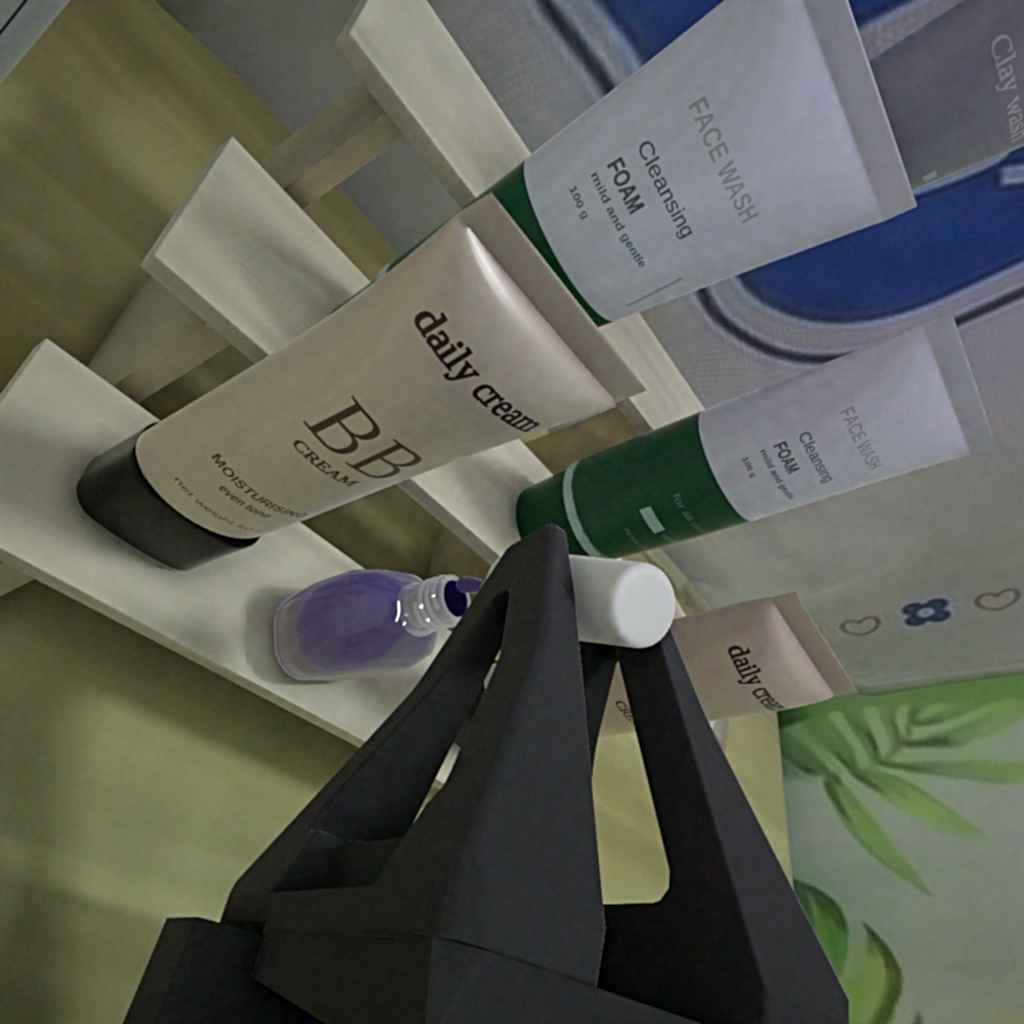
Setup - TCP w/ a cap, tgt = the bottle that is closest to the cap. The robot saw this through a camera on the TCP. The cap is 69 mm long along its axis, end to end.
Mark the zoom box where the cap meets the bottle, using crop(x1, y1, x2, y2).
crop(410, 530, 520, 640)
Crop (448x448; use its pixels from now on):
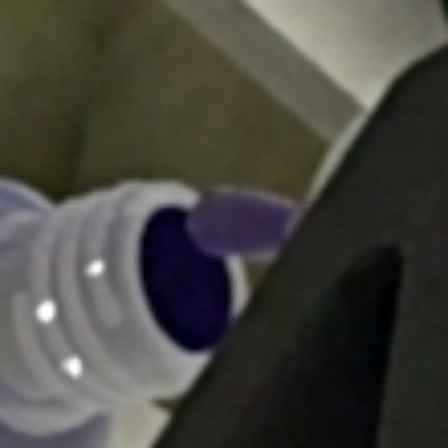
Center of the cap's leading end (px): [209, 220]
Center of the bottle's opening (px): [187, 278]
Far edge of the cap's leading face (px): [239, 215]
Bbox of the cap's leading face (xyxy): [179, 187, 238, 253]
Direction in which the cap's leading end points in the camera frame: [-0.50, 0.03, 0.87]
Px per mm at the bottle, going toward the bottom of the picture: 16.9
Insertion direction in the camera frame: [-0.81, 0.28, 0.52]
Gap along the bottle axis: 2.7 mm
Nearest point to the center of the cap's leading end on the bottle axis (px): [223, 267]
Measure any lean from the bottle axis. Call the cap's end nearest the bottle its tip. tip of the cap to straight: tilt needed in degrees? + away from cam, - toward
-29°
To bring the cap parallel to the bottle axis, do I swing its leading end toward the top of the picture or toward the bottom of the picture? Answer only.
Down
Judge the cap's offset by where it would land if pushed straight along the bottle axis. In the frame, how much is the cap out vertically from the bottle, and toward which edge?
2.9 mm, toward the top edge
